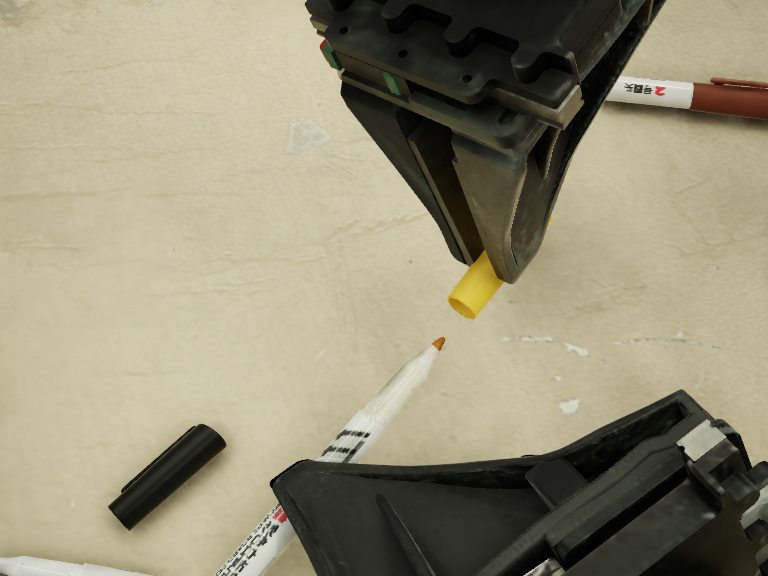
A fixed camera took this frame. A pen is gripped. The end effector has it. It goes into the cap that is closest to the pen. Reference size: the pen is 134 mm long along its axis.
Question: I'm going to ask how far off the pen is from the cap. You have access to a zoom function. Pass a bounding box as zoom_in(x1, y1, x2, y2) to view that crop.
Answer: zoom_in(350, 260, 510, 420)
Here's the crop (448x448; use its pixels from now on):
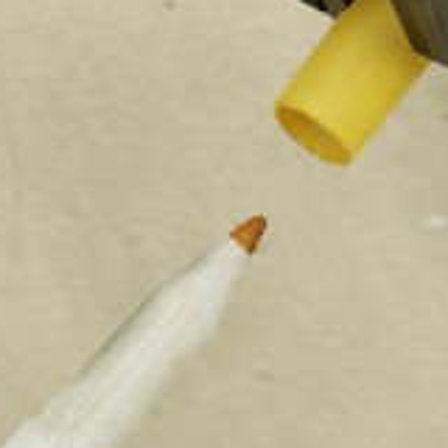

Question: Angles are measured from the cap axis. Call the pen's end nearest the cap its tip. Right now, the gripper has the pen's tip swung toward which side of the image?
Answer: Right

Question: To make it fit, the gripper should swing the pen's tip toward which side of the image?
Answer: Left
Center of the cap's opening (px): (311, 134)
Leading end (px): (263, 217)
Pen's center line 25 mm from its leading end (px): (115, 389)
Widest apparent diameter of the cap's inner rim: 86 px
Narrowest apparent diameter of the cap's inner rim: 26 px
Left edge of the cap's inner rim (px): (276, 108)
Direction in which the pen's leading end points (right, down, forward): [0.65, -0.72, 0.25]
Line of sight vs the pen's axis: 76°
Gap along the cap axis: 1.03 cm
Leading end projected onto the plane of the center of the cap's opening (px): (319, 145)
